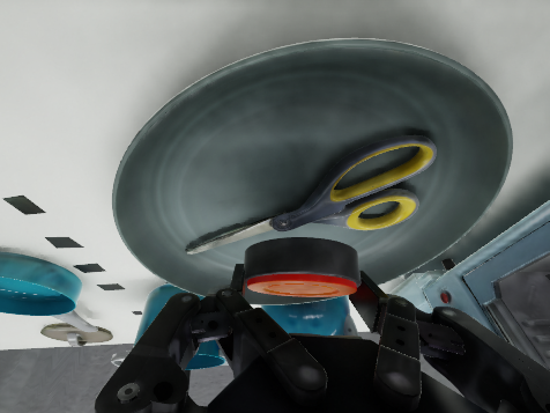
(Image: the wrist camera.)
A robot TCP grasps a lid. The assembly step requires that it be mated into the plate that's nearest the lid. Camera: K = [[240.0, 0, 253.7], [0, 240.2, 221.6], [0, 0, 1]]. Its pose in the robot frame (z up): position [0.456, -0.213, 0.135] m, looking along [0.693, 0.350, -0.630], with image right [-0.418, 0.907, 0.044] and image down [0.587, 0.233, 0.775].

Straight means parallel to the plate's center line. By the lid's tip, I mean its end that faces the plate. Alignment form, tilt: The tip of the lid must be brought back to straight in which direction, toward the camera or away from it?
The tip must be brought back 14° away from the camera.
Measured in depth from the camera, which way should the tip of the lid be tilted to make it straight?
Away from the camera
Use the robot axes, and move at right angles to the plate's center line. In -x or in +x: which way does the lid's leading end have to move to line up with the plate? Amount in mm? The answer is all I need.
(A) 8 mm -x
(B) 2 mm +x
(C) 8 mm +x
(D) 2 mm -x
C
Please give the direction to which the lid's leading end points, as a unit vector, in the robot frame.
[-0.29, -0.02, -0.96]
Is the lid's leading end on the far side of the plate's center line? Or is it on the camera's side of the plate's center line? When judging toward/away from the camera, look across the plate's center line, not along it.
Camera's side
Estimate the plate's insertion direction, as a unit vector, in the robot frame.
[0.00, 0.00, -1.00]
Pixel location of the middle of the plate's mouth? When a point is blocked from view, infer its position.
(298, 244)
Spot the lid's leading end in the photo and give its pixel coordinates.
(299, 255)
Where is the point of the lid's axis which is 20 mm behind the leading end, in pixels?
(299, 285)
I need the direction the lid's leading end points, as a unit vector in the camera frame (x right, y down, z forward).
[0.06, -0.92, 0.39]
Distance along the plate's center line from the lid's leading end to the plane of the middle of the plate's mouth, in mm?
15 mm
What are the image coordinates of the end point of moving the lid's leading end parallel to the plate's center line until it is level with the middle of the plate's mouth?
(295, 236)
